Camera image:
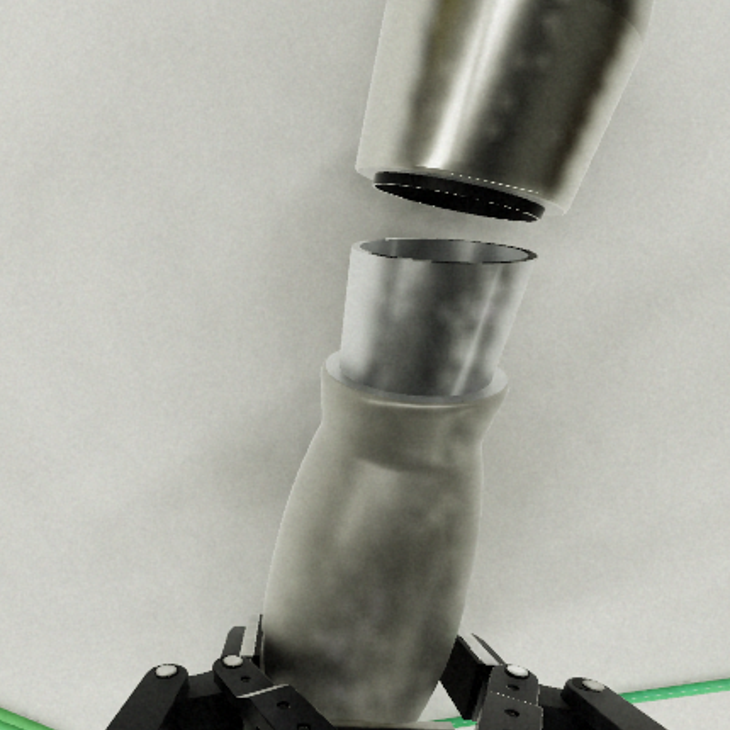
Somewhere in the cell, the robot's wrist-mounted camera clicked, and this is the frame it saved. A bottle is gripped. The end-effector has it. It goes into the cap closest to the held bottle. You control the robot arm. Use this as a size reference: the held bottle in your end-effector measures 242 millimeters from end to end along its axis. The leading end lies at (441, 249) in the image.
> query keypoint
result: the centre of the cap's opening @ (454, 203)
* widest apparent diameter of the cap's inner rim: 167 px
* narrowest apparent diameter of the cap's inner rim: 16 px
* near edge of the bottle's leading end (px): (438, 262)
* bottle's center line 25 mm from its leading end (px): (406, 401)
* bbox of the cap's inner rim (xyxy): [374, 184, 537, 221]
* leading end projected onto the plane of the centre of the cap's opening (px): (459, 191)
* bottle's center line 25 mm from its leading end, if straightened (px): (392, 402)
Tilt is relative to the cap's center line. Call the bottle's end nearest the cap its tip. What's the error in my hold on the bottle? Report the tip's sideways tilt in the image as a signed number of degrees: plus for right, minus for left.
-6.7°
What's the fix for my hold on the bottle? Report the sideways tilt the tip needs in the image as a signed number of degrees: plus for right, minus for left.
6.7°
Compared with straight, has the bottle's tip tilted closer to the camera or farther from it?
Closer to the camera.
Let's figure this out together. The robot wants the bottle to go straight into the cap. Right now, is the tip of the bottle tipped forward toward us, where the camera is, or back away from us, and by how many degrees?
Forward toward us, 5.9 degrees.
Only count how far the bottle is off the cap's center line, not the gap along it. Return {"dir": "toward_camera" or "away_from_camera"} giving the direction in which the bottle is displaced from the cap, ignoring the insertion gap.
{"dir": "toward_camera"}
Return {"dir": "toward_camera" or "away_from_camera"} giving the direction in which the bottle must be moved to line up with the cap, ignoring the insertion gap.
{"dir": "away_from_camera"}
